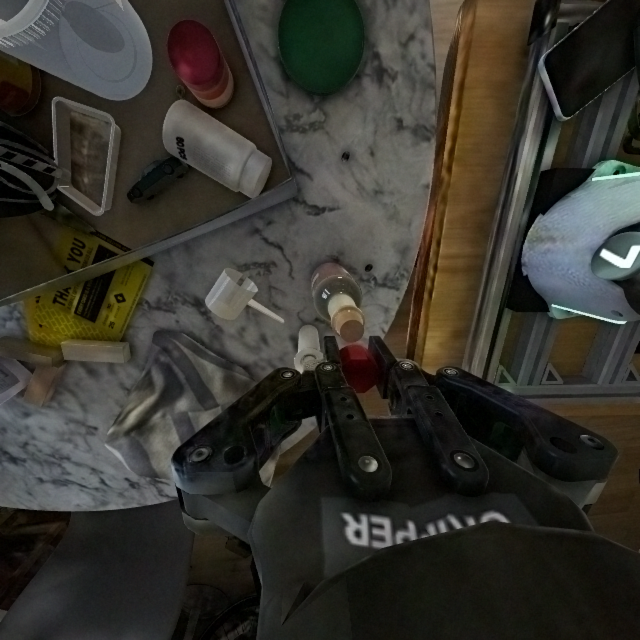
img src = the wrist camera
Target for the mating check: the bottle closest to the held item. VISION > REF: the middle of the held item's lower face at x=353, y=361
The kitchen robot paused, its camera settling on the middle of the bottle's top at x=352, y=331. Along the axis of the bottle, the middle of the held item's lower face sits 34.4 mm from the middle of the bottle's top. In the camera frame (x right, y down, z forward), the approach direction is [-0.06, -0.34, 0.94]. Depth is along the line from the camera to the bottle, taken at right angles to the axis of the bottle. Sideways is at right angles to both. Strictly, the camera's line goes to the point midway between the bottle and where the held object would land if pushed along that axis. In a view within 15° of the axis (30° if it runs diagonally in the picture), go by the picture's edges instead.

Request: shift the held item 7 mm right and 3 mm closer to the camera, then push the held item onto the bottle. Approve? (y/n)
No. Swing the held item's rear end 5° closer to the camera, pivoting on its leading end. Then make that move, and slide it straight on.
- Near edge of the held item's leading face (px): x=346, y=345
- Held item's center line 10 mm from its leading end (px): x=356, y=371
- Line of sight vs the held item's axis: 35°
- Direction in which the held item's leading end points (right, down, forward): [-0.06, -0.42, 0.91]
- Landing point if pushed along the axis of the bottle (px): x=344, y=338
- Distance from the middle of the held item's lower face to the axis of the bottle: 7 mm
